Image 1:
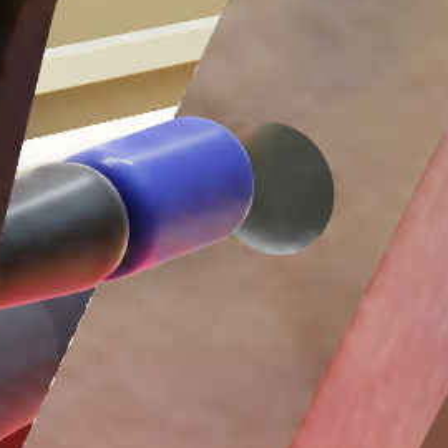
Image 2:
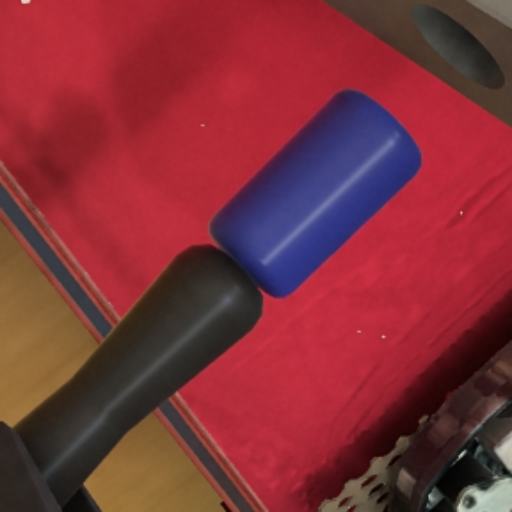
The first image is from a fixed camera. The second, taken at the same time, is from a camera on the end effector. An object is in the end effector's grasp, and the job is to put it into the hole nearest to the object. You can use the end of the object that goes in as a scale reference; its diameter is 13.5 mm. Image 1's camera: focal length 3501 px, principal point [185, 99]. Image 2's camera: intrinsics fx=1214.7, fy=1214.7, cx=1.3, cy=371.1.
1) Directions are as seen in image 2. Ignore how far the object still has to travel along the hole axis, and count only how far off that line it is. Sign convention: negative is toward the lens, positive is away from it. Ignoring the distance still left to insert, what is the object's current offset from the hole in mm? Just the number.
-4
